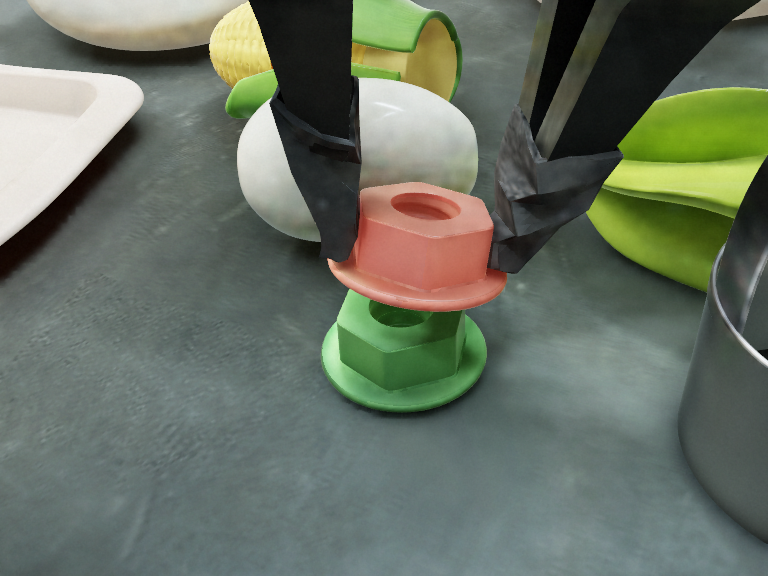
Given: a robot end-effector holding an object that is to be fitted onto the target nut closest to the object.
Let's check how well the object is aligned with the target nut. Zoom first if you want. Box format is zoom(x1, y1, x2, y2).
zoom(290, 130, 560, 400)
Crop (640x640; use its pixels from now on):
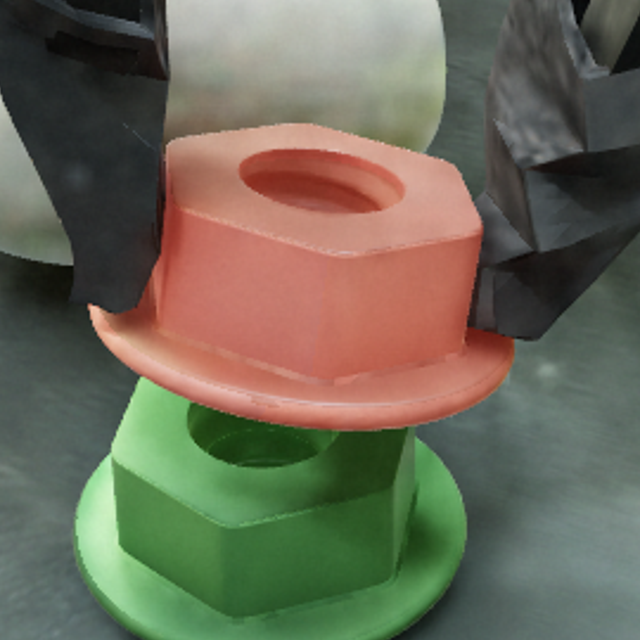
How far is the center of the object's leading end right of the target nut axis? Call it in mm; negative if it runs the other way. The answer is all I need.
3.1
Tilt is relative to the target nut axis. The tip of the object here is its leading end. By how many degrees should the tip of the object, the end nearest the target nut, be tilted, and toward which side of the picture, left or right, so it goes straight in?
9° to the right
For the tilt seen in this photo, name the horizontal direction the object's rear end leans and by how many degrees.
Right, 9°
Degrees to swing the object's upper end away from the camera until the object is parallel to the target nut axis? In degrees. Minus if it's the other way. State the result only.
-11
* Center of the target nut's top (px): (264,417)
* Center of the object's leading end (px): (300,331)
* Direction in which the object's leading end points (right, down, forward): [-0.11, 0.88, 0.46]
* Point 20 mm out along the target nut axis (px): (257,218)
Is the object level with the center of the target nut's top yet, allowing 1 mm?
No
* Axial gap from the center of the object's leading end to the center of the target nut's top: 9.3 mm
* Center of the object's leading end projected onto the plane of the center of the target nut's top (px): (302,420)
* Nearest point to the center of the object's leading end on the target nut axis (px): (261,328)
